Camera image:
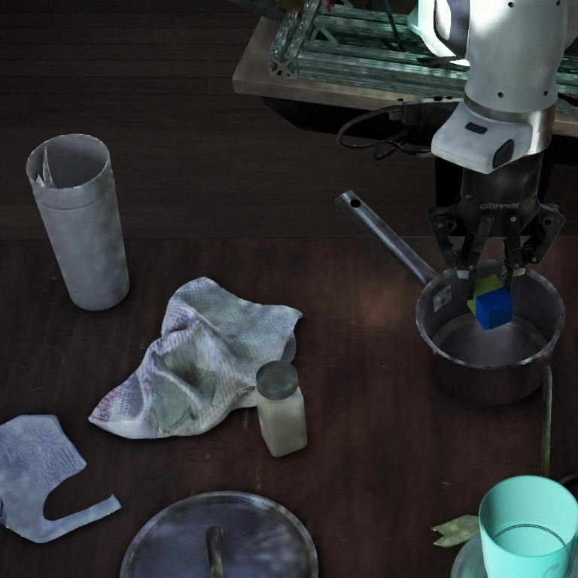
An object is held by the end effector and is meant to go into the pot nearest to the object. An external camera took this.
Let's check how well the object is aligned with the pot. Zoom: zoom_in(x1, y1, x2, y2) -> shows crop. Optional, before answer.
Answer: zoom_in(298, 220, 578, 500)
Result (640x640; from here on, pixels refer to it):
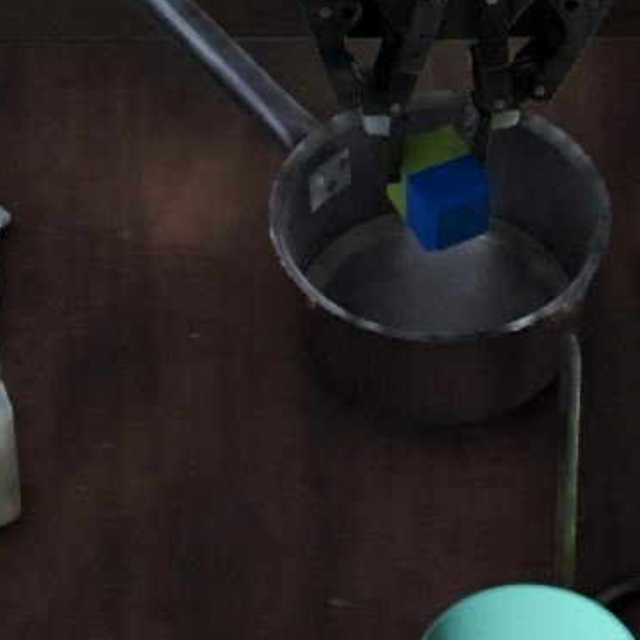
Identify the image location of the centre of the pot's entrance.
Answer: [438, 212]
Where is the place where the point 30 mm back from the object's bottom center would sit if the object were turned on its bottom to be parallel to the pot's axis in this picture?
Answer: [440, 167]
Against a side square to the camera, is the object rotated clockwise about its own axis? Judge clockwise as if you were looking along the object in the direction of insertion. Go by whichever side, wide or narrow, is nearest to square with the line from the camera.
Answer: No
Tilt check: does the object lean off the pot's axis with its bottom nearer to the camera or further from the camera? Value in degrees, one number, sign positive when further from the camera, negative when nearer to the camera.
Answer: 1
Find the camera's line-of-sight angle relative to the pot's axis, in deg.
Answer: 43 deg
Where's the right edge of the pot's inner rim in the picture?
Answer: [602, 216]
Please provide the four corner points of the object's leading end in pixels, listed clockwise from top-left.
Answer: [386, 194], [450, 171], [491, 231], [427, 255]
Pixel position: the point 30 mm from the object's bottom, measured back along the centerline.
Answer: [439, 168]
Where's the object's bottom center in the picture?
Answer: [439, 212]
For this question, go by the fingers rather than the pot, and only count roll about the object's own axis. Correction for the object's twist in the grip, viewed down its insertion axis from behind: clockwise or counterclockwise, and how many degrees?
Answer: Clockwise 16°
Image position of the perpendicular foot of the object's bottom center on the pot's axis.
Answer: [439, 199]
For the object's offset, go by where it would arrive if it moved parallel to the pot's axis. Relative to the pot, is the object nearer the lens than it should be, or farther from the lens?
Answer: Nearer
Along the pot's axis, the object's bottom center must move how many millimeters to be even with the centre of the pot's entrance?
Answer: 9 mm
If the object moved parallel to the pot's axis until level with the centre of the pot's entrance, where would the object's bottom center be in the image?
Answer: [438, 226]
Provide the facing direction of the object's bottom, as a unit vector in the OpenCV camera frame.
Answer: [0.09, 0.67, 0.73]
